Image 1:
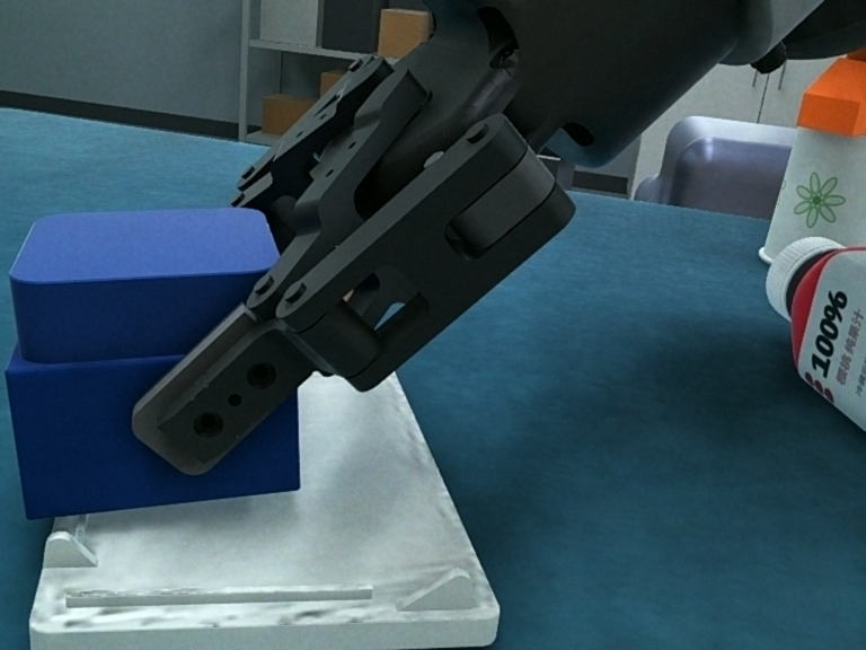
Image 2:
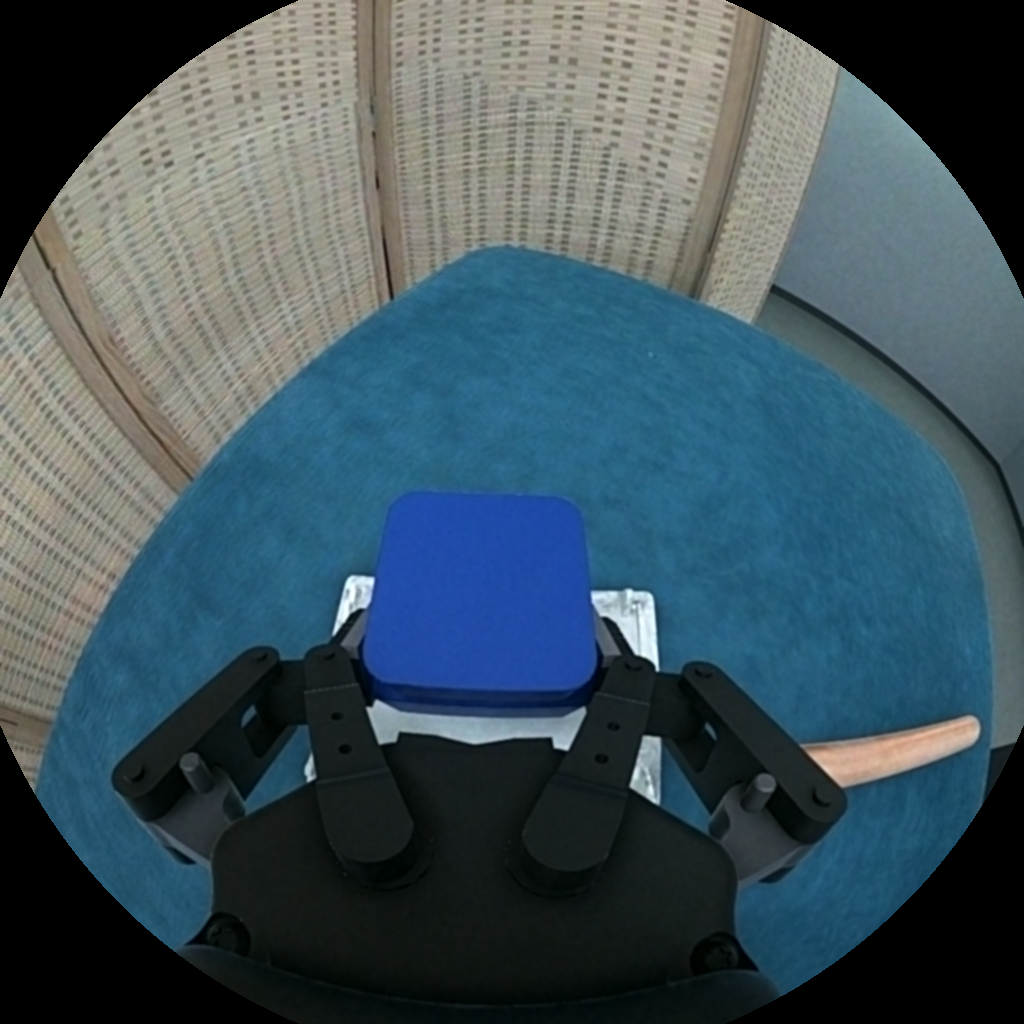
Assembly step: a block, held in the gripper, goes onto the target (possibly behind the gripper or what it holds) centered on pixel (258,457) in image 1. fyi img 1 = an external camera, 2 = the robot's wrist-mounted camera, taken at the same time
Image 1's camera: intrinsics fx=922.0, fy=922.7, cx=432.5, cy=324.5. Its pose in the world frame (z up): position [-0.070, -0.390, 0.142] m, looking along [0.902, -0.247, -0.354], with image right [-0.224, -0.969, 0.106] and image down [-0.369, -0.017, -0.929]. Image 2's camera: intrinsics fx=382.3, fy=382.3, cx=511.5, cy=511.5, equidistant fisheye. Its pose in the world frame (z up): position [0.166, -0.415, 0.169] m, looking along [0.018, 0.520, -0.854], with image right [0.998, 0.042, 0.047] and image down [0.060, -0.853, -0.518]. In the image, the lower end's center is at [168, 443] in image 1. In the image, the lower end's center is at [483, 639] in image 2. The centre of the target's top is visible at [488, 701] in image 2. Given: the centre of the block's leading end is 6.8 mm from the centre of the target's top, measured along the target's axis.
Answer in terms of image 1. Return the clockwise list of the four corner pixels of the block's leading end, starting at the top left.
[55, 402], [274, 384], [301, 491], [25, 521]
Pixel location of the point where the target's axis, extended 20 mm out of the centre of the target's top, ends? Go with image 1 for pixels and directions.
[261, 393]
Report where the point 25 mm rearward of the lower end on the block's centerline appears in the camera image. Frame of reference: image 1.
[161, 358]
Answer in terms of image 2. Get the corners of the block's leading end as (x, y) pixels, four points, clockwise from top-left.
[414, 566], [557, 571], [565, 717], [397, 711]
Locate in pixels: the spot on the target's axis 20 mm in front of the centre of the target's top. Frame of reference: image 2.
[487, 698]
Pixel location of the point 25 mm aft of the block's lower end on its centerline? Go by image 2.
[482, 619]
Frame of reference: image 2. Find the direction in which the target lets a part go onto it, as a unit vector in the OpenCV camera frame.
[-0.05, 0.52, 0.85]
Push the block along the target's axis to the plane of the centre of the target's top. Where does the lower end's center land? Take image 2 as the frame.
[483, 642]
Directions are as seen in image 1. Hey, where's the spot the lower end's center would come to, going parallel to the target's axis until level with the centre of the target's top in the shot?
[168, 465]
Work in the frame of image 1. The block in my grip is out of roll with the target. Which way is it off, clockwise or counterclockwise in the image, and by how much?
Counterclockwise, by 2°.
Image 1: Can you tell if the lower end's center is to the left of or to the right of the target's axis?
Left
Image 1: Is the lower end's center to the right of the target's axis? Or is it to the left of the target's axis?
Left
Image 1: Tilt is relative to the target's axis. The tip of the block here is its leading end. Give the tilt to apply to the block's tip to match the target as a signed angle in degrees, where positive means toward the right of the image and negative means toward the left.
-4°
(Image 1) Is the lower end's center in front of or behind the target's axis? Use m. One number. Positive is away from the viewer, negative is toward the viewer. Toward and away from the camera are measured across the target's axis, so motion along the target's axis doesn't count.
-0.004
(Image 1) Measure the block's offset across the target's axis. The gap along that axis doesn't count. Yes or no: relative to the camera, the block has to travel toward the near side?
No
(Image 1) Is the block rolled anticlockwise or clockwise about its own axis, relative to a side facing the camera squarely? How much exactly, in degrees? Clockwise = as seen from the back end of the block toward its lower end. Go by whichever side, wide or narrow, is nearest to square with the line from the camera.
2 degrees clockwise
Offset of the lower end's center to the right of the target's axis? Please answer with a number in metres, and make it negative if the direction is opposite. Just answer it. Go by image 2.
-0.002
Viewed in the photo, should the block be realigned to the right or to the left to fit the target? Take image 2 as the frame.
Right
